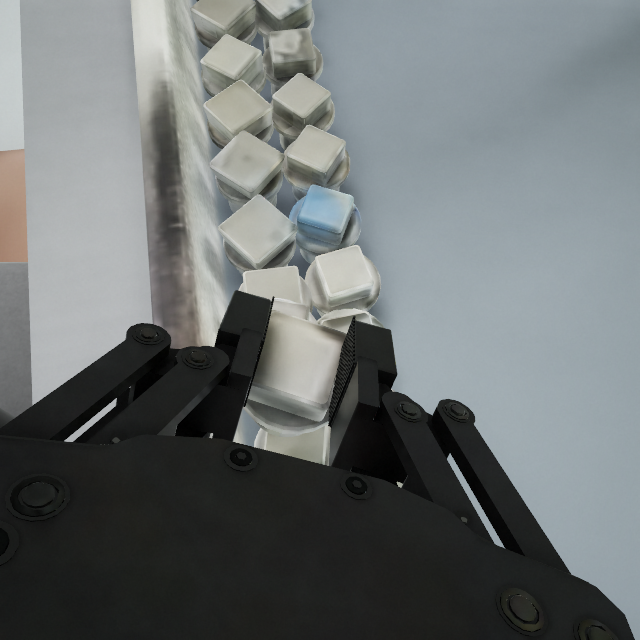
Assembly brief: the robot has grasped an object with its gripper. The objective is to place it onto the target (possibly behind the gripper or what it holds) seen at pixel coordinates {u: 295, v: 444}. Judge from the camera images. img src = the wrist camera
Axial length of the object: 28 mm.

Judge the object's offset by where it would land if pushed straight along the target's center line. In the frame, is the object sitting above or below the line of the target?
Above

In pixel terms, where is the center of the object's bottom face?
[285, 401]

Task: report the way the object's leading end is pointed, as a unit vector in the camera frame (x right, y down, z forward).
[-0.15, 0.47, 0.87]

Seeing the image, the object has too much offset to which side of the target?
The left

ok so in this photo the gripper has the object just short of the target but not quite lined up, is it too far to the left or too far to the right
too far to the left

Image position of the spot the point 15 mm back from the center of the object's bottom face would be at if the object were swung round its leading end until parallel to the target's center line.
[283, 384]

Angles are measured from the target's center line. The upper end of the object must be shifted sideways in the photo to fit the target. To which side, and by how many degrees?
Left, 7°

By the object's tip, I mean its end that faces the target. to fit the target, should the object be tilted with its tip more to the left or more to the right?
right

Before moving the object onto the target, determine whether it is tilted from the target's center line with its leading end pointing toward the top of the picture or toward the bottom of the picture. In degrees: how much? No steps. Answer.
5° down

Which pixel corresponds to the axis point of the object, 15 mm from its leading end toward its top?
[291, 379]

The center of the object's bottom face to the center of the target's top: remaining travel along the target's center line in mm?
Can't tell exactly when looking along the axis: about 21 to 41 mm. A look from the side would settle it.

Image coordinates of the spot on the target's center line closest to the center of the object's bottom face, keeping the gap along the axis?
[294, 420]

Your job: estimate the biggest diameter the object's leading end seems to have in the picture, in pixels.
76

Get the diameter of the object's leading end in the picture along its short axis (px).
71

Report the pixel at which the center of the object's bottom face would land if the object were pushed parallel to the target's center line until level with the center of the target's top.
[288, 428]
